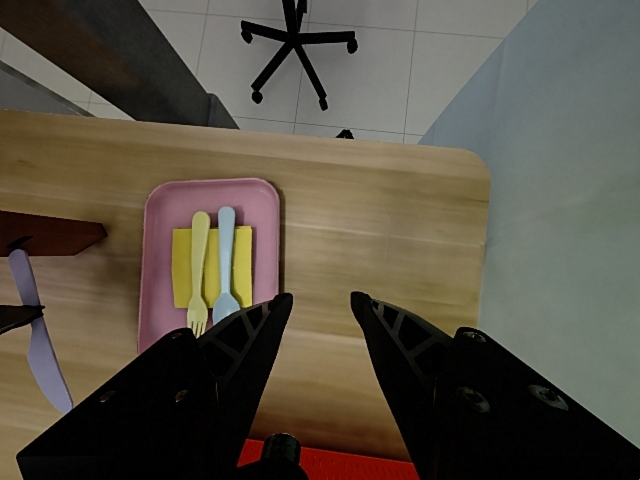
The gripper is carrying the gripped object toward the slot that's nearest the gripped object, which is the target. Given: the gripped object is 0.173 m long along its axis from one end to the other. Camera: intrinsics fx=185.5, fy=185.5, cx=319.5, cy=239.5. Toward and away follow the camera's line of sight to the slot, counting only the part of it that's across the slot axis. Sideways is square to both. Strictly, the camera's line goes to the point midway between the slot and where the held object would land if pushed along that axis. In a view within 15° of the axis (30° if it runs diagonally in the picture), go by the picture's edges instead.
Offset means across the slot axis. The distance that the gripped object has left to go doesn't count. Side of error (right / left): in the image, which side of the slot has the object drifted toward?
Left
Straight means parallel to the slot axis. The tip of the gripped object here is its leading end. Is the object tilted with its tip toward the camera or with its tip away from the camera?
It's tilted 5° with its tip away from the camera.
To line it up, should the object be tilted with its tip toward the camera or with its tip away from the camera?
Tilt it 5° with its tip toward the camera.
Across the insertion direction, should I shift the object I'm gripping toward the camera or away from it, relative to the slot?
I should shift it toward the camera.
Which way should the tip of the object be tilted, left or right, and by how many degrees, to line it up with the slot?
Left, 5 degrees
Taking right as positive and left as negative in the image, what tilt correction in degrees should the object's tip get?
-5°
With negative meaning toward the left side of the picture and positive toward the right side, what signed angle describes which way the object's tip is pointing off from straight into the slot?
+5°
